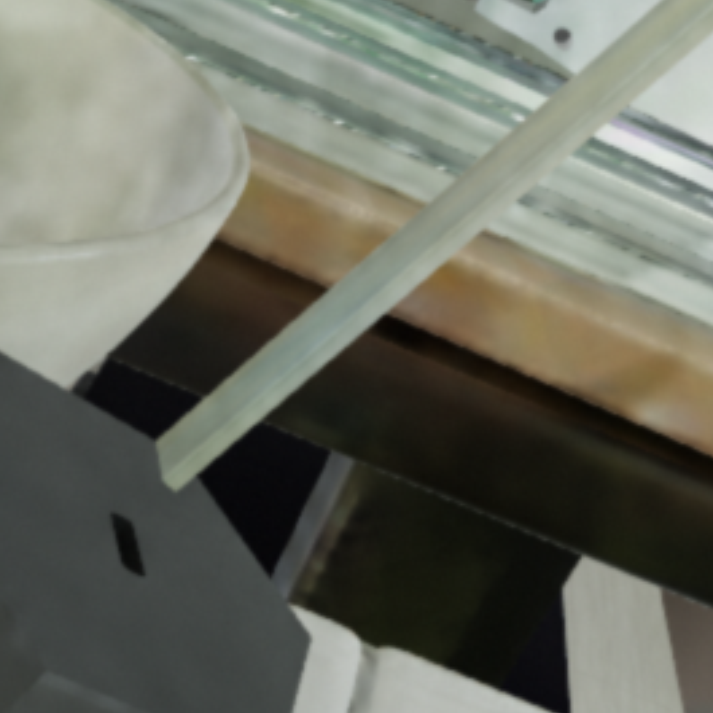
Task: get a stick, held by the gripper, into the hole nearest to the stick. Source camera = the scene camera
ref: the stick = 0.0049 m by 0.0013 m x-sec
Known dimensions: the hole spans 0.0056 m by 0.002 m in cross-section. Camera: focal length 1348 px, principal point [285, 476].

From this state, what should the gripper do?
Swing the stick's back end 4° to the left and 4° toward the viewer, pivoting on its leading end. Roll it 8° anticlockwise, as seen from its back end. Shift the stick 1.7 mm to the right and 1.6 mm away from the viewer. Then guide it straight in.
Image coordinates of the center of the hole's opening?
[127, 543]
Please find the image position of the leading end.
[166, 465]
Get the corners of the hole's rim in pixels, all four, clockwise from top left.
[109, 509], [132, 521], [146, 578], [122, 566]
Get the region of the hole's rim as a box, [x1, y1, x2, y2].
[109, 509, 146, 578]
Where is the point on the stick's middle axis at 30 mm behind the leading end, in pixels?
[545, 137]
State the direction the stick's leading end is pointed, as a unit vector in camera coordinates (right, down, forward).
[-0.74, 0.62, 0.26]
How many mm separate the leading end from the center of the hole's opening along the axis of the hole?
6.5 mm
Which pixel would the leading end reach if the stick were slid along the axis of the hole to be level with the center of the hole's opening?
[100, 532]
